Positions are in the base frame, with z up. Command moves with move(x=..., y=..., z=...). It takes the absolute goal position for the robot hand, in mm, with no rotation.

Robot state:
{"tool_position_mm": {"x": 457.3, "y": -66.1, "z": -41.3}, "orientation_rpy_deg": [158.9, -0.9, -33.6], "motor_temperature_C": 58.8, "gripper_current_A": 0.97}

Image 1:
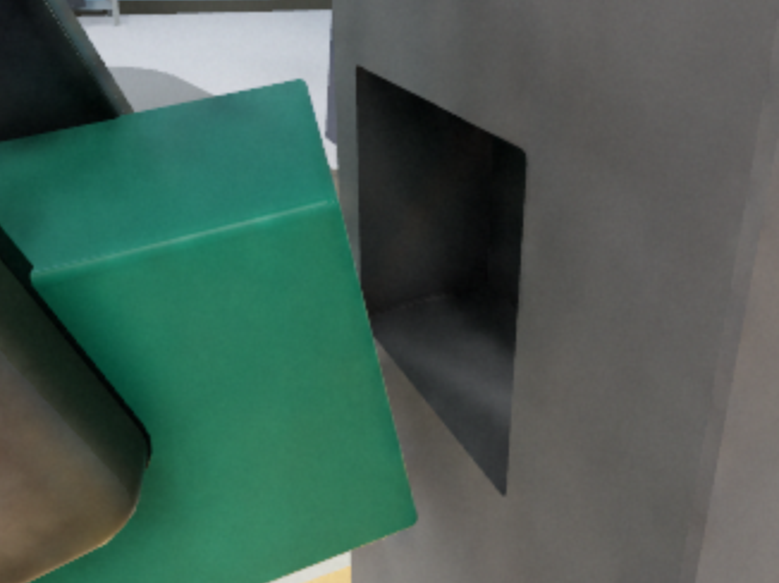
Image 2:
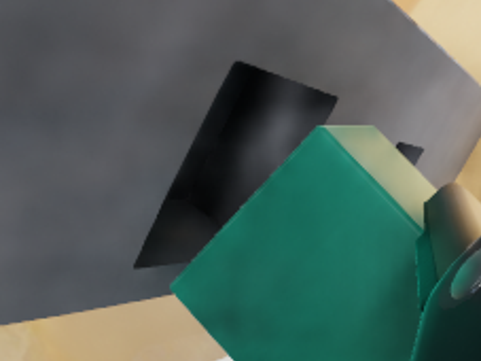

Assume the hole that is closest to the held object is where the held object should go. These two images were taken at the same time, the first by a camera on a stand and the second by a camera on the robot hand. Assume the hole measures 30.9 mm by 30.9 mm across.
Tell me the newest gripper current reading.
0.97 A
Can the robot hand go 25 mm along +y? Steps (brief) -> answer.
Now at {"x": 457.3, "y": -66.1, "z": -41.3}
Move by {"x": 0.0, "y": 25.0, "z": 0.0}
x: 457.3 + 0.0 = 457.3
y: -66.1 + 25.0 = -41.1
z: -41.3 + 0.0 = -41.3
So: move(x=457.3, y=-41.1, z=-41.3)
